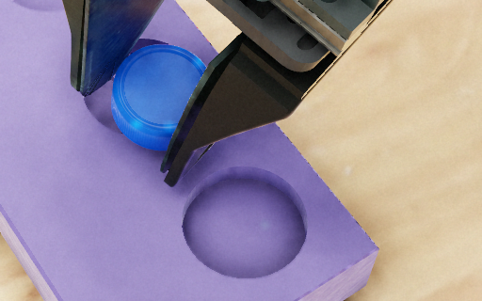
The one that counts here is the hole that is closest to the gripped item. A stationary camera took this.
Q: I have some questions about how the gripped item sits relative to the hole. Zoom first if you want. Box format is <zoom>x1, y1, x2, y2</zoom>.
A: <zoom>30, 0, 310, 280</zoom>
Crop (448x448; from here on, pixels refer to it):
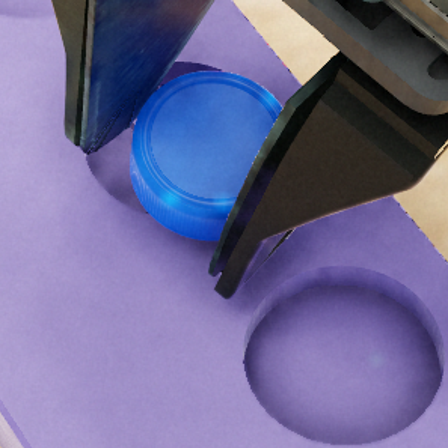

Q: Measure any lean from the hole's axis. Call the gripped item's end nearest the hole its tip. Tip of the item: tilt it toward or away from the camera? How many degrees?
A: Toward, 9.4°

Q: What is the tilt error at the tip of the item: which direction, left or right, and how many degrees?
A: Left, 4.0°

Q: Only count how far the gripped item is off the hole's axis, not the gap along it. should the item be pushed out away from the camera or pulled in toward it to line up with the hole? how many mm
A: pushed out away from the camera, 9.3 mm

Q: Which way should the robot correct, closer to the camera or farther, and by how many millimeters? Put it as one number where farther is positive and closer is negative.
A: +9.3 mm

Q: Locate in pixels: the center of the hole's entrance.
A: x=178, y=137

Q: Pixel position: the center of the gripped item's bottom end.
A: x=210, y=166

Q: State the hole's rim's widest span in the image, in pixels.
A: 189

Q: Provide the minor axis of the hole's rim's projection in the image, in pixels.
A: 155

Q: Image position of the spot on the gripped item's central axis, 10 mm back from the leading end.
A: x=214, y=144

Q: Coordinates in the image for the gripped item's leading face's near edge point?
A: x=212, y=241

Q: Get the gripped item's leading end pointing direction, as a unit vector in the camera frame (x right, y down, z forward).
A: [-0.13, 0.37, 0.92]

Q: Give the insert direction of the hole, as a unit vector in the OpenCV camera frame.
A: [-0.05, 0.51, 0.86]

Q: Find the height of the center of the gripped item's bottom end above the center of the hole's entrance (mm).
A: 3.4

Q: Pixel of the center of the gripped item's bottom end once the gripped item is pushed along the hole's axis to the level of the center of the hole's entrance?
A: x=211, y=176
